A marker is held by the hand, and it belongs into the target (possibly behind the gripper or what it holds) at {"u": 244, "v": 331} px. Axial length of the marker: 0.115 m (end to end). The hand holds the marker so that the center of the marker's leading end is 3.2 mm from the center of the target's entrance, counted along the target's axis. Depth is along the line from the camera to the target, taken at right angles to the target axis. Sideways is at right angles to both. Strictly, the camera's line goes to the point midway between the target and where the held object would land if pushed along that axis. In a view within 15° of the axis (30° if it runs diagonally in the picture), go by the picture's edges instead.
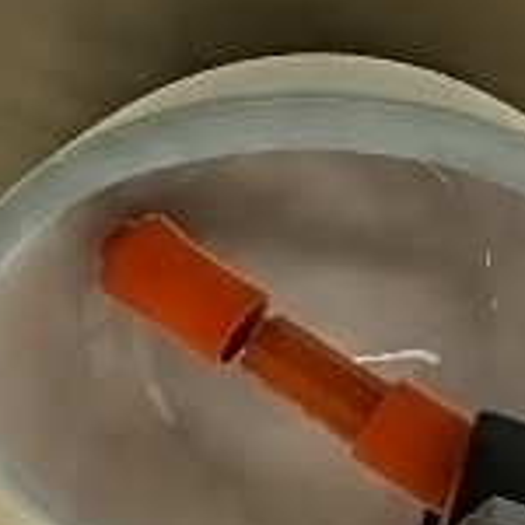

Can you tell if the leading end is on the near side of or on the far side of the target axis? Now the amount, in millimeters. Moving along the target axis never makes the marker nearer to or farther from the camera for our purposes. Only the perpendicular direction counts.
Unclear from this view: somewhere between 2.0 mm to the near side and 12.0 mm to the far side. A closer look or another angle would help.
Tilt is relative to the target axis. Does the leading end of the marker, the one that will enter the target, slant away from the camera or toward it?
away
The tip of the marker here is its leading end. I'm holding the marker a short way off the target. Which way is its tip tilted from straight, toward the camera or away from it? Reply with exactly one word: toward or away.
away
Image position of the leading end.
(260, 343)
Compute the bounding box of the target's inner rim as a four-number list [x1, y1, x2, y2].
[220, 299, 266, 364]
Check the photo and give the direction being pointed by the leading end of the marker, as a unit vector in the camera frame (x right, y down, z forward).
[-0.79, -0.43, 0.44]
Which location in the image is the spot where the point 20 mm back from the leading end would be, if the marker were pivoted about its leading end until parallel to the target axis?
(347, 399)
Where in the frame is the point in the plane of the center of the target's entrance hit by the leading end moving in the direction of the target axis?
(247, 334)
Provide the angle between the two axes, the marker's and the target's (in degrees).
7
